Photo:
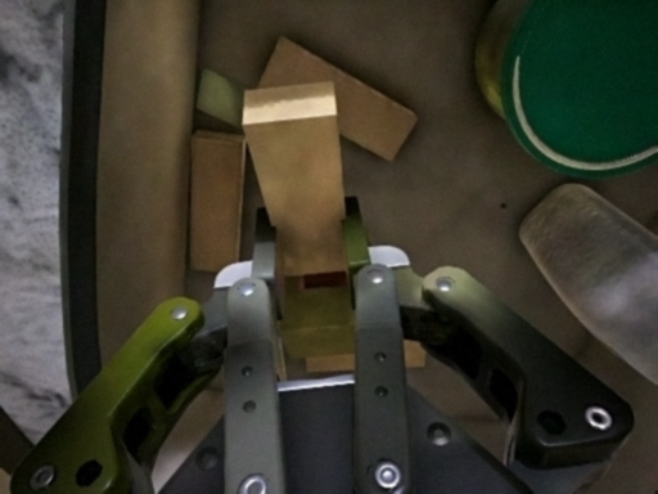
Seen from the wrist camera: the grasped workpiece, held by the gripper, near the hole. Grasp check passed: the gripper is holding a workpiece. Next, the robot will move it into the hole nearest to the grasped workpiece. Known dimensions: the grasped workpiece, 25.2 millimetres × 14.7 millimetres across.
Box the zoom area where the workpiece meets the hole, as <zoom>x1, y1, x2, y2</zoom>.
<zoom>130, 20, 480, 370</zoom>
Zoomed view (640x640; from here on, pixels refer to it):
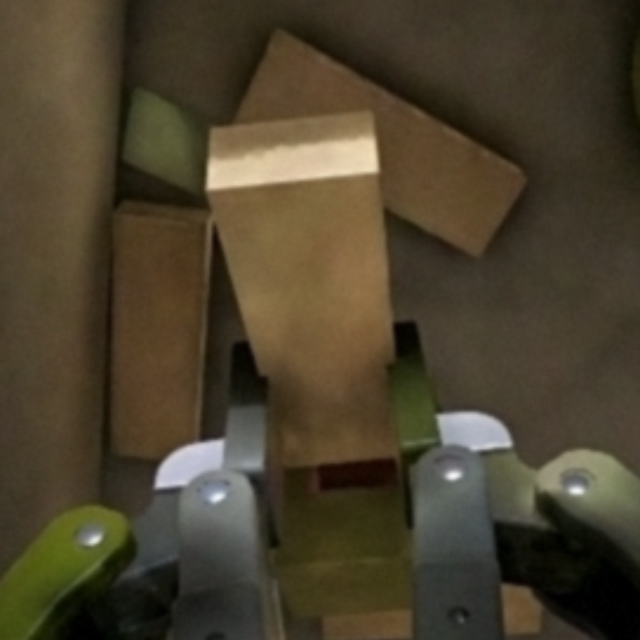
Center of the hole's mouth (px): [364, 458]
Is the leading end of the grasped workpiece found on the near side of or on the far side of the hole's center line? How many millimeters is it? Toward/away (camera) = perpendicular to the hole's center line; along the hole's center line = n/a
5.9 mm to the near side
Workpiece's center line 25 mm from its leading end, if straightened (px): [335, 374]
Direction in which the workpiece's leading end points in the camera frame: [0.08, 0.58, 0.81]
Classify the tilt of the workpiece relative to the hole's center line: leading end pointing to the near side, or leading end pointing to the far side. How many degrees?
7° to the near side
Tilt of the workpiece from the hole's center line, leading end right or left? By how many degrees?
2° right
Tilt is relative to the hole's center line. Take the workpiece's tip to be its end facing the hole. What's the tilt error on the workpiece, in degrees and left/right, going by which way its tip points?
2° right
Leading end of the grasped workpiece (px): [343, 435]
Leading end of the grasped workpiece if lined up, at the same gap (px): [359, 409]
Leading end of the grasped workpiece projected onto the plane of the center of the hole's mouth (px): [349, 482]
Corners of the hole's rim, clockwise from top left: [310, 435], [413, 426], [420, 482], [312, 491]
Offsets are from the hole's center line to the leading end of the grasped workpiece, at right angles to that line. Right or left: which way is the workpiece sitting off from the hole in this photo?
left
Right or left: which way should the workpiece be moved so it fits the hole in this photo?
right
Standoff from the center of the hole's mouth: 24.4 mm
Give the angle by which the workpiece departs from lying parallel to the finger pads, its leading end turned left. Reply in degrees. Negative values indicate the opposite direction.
-1
